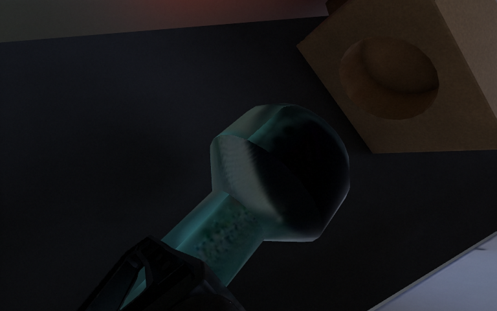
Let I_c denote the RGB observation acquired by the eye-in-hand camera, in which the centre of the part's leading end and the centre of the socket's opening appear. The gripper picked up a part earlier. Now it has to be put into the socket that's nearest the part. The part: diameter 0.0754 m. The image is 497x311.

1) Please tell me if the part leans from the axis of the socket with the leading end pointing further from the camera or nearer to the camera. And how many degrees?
12° further
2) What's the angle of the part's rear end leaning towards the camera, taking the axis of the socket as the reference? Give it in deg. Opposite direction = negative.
12
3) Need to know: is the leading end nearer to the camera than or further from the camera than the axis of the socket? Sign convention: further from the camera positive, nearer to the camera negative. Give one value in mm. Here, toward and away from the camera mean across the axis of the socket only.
-26
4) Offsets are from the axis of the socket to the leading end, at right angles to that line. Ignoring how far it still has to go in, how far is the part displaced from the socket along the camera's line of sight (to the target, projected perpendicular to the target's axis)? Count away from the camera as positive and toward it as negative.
-26 mm
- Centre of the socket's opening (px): (382, 82)
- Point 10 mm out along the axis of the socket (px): (375, 89)
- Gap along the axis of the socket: 108 mm
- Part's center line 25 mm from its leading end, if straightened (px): (273, 176)
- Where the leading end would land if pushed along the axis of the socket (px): (388, 50)
